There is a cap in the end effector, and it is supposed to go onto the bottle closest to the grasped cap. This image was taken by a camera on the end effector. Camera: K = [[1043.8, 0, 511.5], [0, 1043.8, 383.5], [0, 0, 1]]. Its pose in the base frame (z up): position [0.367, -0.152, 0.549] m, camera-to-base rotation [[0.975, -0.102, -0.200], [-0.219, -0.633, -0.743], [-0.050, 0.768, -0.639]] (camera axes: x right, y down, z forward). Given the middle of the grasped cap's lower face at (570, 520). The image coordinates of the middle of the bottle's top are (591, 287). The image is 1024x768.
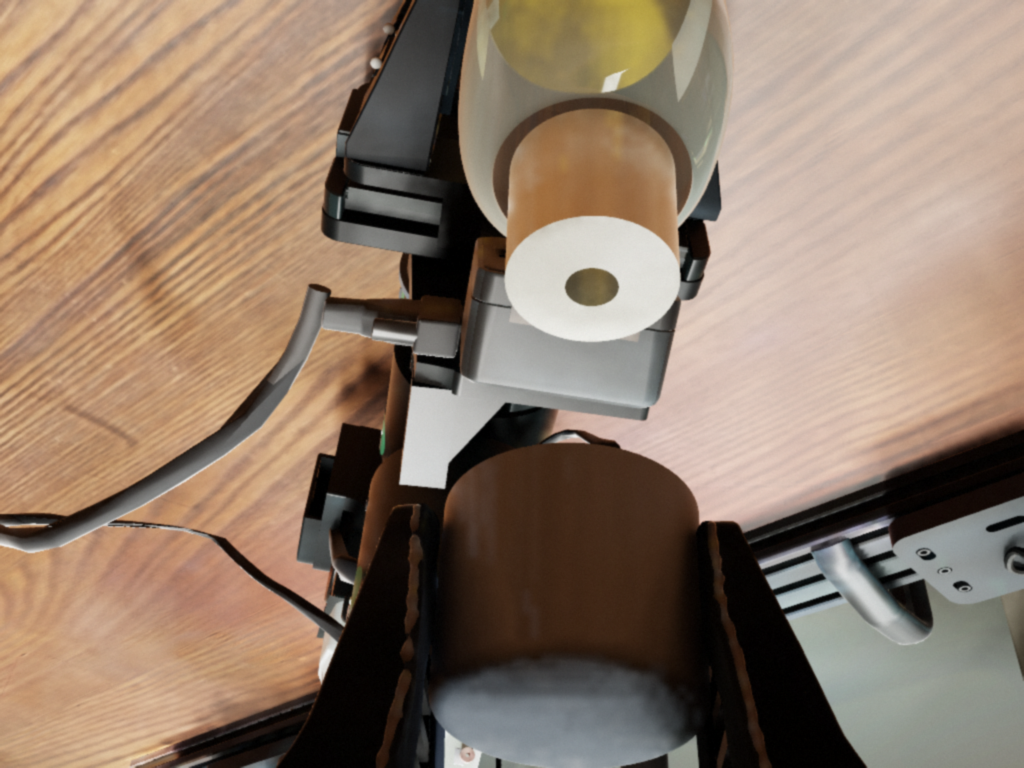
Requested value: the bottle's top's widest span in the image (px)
176 px
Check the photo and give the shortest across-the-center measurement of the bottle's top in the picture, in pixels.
124 px
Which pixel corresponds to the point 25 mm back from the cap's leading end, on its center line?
(568, 708)
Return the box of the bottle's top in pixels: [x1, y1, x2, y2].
[505, 221, 680, 345]
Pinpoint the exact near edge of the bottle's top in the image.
(593, 219)
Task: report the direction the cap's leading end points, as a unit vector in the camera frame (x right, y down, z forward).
[0.05, -0.75, 0.66]
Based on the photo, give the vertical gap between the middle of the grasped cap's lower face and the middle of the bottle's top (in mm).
39.2 mm
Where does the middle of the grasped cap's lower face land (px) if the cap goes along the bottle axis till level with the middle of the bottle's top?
(574, 299)
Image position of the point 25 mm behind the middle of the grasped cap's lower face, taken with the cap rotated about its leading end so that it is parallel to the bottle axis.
(567, 710)
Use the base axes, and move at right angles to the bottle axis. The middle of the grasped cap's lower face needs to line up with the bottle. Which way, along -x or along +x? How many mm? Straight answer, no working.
+x, 3.0 mm
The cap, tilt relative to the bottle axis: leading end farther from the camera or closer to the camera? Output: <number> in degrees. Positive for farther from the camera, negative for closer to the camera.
1
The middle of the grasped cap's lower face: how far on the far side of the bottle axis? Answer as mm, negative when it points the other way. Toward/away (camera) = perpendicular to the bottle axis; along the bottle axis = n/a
2.6
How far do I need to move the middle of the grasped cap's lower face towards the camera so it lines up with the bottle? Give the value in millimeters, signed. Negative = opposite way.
2.6
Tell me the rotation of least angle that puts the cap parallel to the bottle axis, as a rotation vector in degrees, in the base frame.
[1, 0, 0]
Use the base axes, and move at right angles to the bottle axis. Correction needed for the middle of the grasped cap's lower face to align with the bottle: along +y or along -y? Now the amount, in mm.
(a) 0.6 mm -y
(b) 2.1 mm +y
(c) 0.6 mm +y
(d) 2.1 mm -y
b
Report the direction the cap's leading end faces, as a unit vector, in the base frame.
[-0.01, -0.02, -1.00]
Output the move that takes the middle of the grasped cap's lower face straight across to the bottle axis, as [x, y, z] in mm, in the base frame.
[3.0, 2.1, 0.0]
